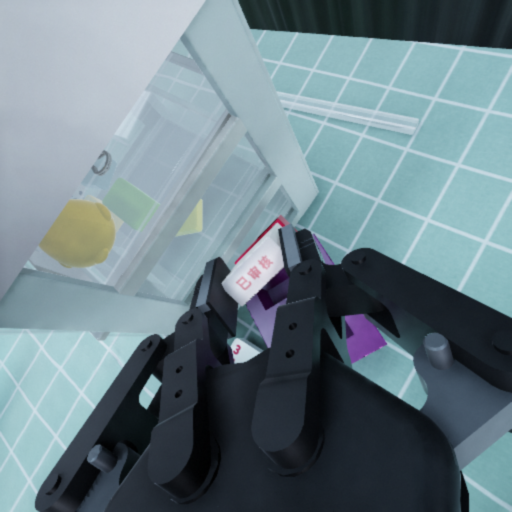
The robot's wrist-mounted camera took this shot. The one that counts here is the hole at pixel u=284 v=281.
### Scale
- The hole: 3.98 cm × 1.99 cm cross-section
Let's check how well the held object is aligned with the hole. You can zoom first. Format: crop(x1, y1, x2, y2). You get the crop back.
crop(140, 90, 380, 330)
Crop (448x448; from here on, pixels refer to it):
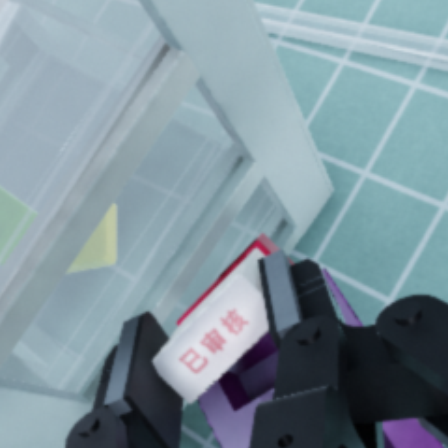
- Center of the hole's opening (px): [269, 357]
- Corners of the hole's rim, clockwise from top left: [208, 363], [303, 302], [333, 350], [234, 412]
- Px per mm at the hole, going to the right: 2.8
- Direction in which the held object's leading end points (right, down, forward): [0.15, -0.23, 0.96]
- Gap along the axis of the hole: 8.4 mm
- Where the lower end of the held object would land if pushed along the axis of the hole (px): [250, 295]
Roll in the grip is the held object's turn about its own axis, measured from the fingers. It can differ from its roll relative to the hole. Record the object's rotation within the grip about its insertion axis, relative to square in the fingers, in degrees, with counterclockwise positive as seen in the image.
+20.3°
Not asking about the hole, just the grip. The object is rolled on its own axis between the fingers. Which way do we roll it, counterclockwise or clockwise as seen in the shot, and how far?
Clockwise, 20.3°
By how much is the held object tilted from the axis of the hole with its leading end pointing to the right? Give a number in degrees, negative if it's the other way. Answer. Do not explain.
-9.6
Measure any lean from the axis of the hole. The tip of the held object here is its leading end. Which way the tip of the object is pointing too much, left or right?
It points too much to the left.
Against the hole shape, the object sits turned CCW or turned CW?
CCW
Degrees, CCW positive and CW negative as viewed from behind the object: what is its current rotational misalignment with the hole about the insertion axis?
10.5°
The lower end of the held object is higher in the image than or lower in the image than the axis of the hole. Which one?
Higher
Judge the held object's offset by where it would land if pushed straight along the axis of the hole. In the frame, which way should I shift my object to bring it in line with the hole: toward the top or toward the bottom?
bottom
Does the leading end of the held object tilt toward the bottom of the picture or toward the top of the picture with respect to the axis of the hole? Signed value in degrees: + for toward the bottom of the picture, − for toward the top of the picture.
-28.3
